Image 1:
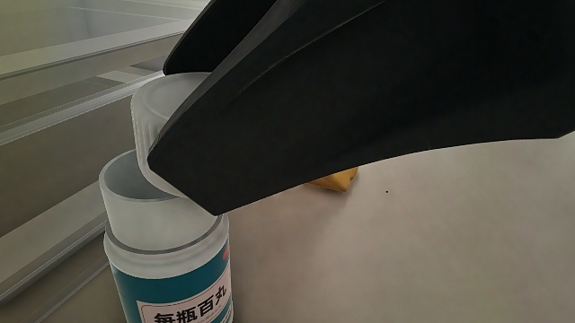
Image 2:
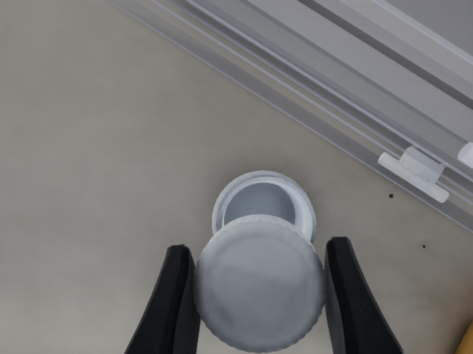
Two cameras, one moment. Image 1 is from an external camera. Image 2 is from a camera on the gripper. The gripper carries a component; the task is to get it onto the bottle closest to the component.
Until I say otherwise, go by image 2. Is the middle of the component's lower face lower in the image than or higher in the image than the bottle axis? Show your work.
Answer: Leading end at (259, 272), bottle at (267, 225)
Gap along the axis ≈ 4.5 mm
Pushed straight on, it lands at (259, 270)
Its miss has a component of 44.8 px down in the image
Scale that way ≈ 3.22 px/mm
Offset = 44.8 / 3.22 = 13.9 mm
Answer: Lower

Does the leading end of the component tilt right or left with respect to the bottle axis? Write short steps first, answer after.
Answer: Leading end at (259, 272)
10 mm back along its center line: (259, 280)
If it were straight, that would be at (261, 278)
The difference has a component of 2.5 px left
At about 3.57 px/mm, that's 2.5 / 3.57 = 0.7 mm
Its tail end leans asin(0.7 / 10) = 4° that way, so its leading end points right
Answer: Right

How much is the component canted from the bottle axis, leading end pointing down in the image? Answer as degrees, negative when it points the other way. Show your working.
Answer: Leading end at (259, 272)
10 mm back along its center line: (259, 280)
If it were straight, that would be at (261, 278)
The difference has a component of 2.5 px down in the image
At about 3.59 px/mm, that's 2.5 / 3.59 = 0.7 mm
Its tail end leans asin(0.7 / 10) = 4° that way, so its leading end points up in the image
Answer: -4

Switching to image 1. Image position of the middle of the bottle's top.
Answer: (159, 168)

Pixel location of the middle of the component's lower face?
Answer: (209, 158)

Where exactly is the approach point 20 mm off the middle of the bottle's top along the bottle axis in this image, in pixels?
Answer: (148, 100)

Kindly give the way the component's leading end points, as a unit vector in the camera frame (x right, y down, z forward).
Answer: [-0.13, 0.82, 0.55]

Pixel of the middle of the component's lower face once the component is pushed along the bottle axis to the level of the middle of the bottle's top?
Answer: (210, 171)
